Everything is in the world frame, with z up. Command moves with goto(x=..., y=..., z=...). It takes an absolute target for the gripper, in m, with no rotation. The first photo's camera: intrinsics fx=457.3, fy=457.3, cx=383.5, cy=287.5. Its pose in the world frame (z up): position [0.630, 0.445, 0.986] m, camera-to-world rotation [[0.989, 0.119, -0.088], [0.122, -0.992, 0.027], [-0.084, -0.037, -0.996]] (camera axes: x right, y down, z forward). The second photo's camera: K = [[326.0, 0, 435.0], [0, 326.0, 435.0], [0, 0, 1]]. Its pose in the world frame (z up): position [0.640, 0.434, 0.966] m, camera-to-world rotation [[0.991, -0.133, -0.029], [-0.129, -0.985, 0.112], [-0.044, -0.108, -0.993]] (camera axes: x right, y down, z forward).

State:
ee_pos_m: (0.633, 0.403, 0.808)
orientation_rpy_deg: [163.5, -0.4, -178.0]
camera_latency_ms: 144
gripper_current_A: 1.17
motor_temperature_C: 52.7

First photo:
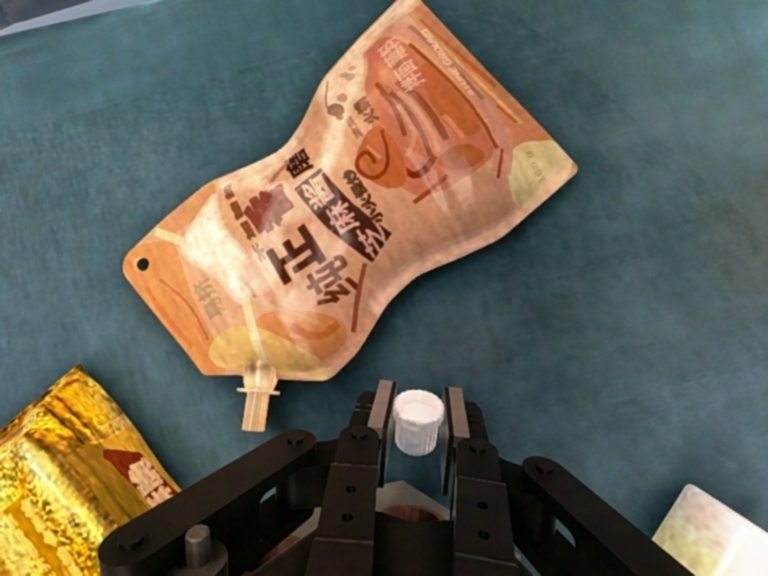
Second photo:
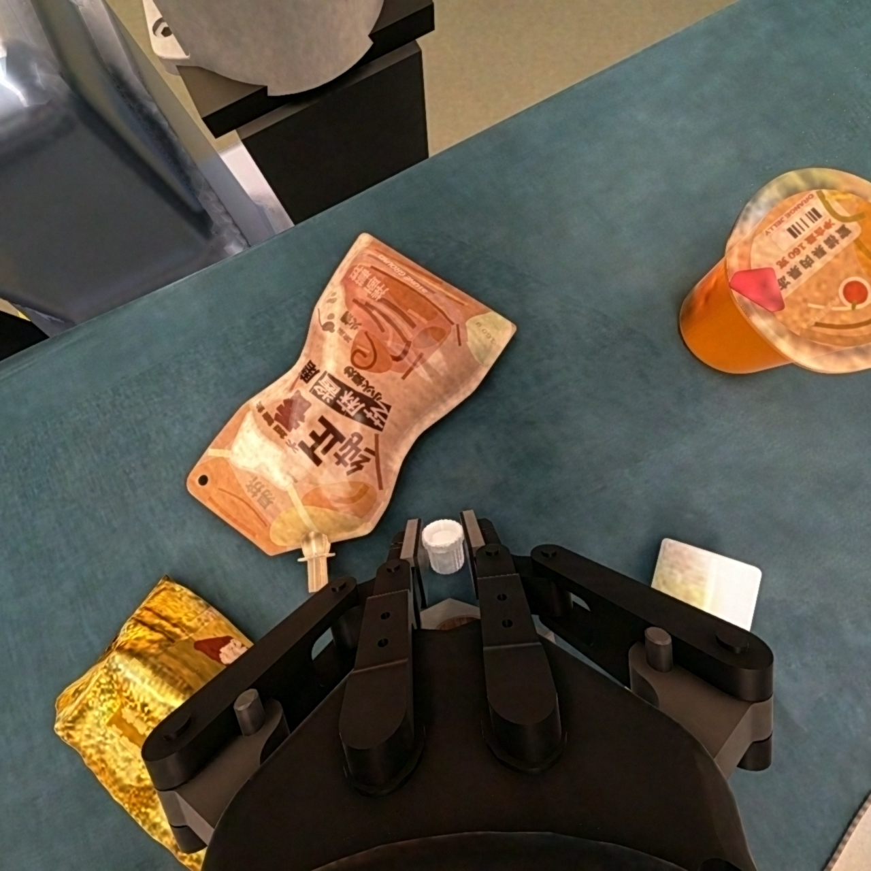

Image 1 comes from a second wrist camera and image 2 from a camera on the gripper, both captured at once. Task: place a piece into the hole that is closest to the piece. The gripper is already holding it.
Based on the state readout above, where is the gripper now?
(0.633, 0.403, 0.808)
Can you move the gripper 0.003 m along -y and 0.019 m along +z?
goto(x=0.633, y=0.400, z=0.827)
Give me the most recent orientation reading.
[163.5, -0.4, -178.0]
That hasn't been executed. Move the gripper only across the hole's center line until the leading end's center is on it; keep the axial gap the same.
goto(x=0.634, y=0.403, z=0.811)
